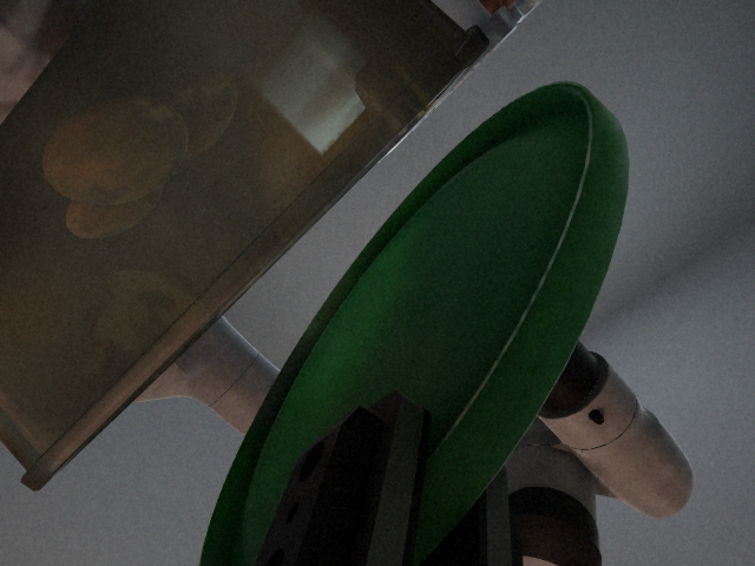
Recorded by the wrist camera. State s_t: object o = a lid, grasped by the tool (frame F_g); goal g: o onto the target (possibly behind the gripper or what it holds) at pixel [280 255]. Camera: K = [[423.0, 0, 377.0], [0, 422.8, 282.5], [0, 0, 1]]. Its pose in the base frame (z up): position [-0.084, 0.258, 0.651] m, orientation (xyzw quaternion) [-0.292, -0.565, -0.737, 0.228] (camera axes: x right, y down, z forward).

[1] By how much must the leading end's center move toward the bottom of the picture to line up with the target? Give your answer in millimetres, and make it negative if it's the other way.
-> +6.7

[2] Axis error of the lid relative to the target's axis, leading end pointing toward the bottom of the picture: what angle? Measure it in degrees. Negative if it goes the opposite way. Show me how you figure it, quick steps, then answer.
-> Leading end at (362, 311)
10 mm back along its center line: (383, 325)
If it were straight, that would be at (380, 329)
The difference has a component of 4.3 px toward the top of the picture
At about 2.63 px/mm, that's 4.3 / 2.63 = 1.6 mm
Its back end leans asin(1.6 / 10) = 9° that way, so its leading end points toward the bottom of the picture
Final answer: +9

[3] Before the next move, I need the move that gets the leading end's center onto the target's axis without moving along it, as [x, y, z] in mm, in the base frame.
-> [9.6, 9.6, 0.0]

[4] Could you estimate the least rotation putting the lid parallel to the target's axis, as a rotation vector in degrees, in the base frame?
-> [3, 9, 0]
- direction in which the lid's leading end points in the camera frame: [-0.79, -0.57, -0.21]
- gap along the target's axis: 35.8 mm
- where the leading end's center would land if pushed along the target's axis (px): (293, 242)
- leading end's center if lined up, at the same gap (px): (346, 319)
